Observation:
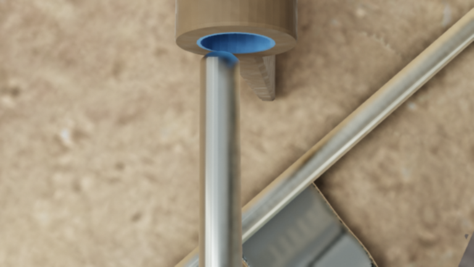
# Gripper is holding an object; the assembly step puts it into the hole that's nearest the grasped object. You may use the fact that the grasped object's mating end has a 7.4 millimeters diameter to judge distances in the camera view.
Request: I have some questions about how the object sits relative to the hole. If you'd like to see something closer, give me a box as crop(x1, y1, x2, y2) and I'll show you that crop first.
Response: crop(120, 0, 340, 220)
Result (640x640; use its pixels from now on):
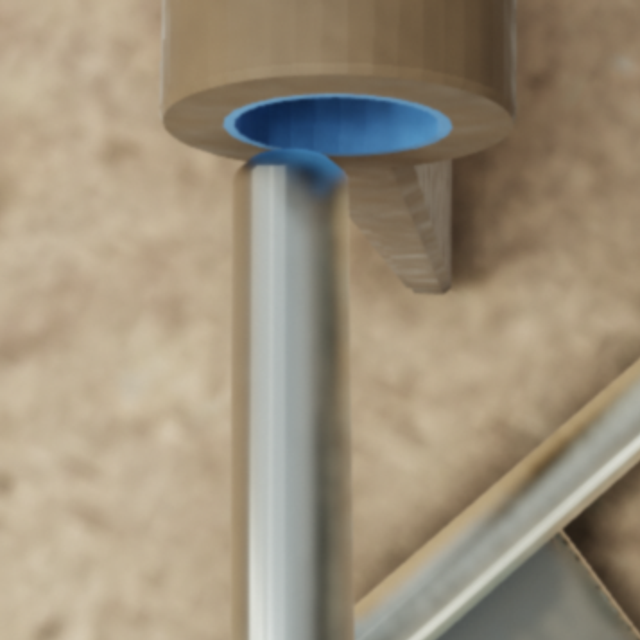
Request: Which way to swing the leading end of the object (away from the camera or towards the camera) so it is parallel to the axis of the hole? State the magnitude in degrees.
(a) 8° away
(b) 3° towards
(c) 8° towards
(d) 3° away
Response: c
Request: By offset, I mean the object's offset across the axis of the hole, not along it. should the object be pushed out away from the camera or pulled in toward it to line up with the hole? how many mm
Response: pulled in toward the camera, 3 mm
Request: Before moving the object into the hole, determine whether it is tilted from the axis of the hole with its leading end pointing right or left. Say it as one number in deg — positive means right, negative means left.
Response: -1
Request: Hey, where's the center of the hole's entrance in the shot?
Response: (337, 127)
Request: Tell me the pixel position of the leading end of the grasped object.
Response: (290, 164)
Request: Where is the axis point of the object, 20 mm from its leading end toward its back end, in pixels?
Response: (291, 473)
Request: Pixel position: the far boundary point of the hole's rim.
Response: (336, 153)
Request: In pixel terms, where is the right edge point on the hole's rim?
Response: (441, 128)
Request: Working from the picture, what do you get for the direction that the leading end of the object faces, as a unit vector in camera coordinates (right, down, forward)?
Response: [-0.01, -0.97, 0.24]
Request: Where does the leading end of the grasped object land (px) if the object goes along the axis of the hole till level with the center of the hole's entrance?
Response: (290, 139)
